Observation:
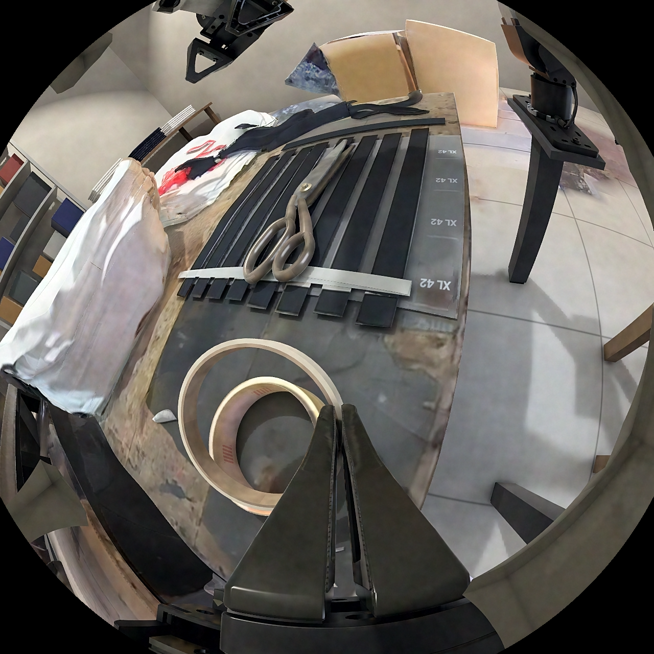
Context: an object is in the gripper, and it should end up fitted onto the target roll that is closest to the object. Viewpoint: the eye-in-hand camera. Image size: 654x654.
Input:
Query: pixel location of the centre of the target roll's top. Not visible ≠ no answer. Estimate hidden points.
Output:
(256, 445)
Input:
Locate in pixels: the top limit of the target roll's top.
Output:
(262, 375)
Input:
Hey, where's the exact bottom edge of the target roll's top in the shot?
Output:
(254, 515)
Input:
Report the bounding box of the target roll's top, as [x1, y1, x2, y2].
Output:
[208, 376, 324, 515]
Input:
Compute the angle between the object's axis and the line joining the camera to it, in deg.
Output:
29
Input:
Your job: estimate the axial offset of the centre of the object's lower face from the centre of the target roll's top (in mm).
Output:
25.3
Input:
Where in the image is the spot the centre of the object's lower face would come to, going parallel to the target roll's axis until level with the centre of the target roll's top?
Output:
(286, 429)
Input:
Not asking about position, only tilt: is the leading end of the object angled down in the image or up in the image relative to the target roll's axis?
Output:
up
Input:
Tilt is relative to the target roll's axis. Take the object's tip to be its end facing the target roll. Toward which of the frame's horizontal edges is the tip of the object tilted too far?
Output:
Toward the top edge
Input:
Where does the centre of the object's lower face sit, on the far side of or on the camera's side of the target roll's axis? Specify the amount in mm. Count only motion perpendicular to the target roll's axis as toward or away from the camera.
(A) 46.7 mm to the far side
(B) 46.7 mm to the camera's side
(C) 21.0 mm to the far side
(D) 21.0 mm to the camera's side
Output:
D
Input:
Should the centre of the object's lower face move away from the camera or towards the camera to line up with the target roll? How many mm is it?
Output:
21.0 mm away
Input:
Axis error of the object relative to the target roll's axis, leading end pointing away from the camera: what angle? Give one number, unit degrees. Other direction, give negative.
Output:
14
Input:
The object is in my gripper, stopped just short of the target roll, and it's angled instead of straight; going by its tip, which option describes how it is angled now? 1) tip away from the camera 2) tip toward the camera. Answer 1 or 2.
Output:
1
